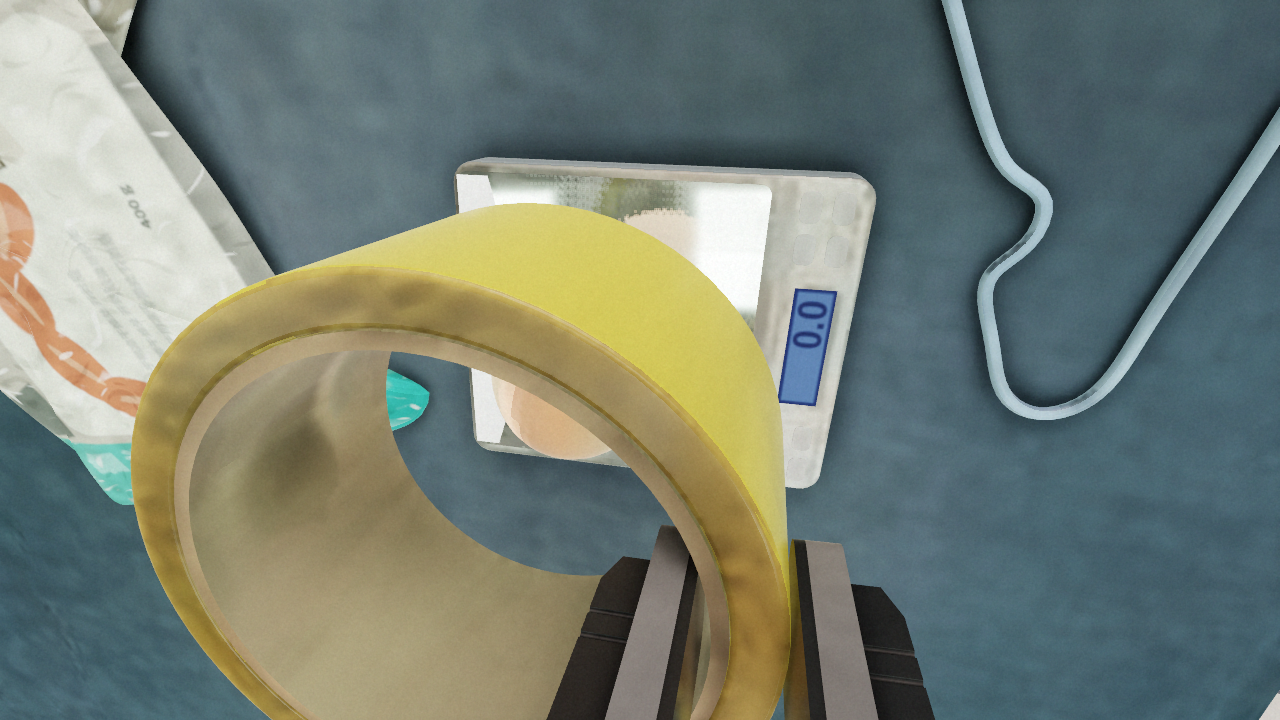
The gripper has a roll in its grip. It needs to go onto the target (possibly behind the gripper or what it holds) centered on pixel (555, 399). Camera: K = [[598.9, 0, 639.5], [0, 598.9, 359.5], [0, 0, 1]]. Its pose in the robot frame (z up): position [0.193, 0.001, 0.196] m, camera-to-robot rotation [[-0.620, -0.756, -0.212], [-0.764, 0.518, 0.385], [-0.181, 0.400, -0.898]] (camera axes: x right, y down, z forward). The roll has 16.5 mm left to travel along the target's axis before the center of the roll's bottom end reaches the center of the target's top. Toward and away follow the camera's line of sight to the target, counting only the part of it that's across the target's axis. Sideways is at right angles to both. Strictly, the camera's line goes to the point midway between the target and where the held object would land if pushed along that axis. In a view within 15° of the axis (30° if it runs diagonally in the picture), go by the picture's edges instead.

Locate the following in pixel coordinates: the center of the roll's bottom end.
(551, 433)
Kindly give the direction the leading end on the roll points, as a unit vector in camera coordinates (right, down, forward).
[0.19, -0.38, 0.90]
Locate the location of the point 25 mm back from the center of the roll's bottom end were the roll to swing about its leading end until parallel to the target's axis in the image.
(509, 500)
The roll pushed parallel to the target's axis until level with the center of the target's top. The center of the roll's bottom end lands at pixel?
(571, 399)
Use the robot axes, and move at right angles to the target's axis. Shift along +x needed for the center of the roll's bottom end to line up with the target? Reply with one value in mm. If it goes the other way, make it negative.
2.4
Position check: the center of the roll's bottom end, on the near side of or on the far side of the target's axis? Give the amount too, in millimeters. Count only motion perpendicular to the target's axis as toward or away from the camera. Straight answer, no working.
Near side, 2.6 mm
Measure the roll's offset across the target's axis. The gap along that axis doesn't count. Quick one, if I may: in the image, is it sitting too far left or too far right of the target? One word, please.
right
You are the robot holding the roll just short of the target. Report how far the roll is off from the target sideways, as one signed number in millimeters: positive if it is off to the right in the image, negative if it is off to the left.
+3.5 mm
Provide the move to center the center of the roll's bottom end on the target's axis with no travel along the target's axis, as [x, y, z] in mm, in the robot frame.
[2.4, 3.6, 0.0]
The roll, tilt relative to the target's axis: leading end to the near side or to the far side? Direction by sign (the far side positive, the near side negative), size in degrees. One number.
1
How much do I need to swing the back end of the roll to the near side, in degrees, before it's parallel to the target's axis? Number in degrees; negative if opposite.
-1
